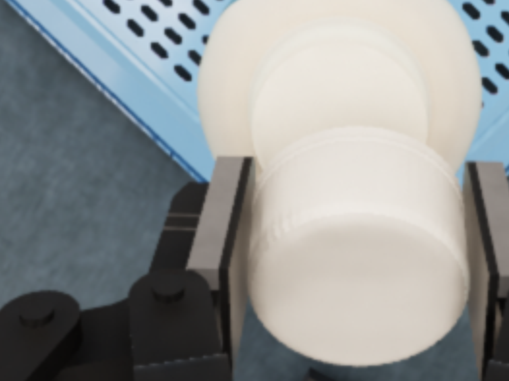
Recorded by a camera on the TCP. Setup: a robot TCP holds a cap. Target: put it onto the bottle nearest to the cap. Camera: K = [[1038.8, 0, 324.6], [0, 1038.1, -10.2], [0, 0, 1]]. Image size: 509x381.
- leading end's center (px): [357, 209]
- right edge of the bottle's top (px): [428, 126]
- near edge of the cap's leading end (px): [353, 125]
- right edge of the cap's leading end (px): [464, 208]
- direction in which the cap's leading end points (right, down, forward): [0.02, -0.51, 0.86]
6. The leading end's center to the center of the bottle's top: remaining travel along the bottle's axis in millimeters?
Hard to tell when looking along the axis: about 0 to 19 mm. A look from the side would help.
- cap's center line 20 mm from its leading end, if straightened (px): [360, 248]
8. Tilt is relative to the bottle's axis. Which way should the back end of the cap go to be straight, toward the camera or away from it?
Toward the camera, by 24°.
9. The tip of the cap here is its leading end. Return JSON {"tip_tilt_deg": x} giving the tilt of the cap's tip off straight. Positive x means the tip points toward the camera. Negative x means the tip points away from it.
{"tip_tilt_deg": 24}
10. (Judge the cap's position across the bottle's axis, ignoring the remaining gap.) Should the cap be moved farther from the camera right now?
No
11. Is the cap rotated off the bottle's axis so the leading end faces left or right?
right
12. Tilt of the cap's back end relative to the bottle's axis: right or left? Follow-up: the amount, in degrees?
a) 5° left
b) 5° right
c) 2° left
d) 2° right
c
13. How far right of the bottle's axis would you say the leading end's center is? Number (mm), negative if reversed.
3
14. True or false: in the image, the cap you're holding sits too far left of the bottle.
False
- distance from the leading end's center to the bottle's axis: 14 mm
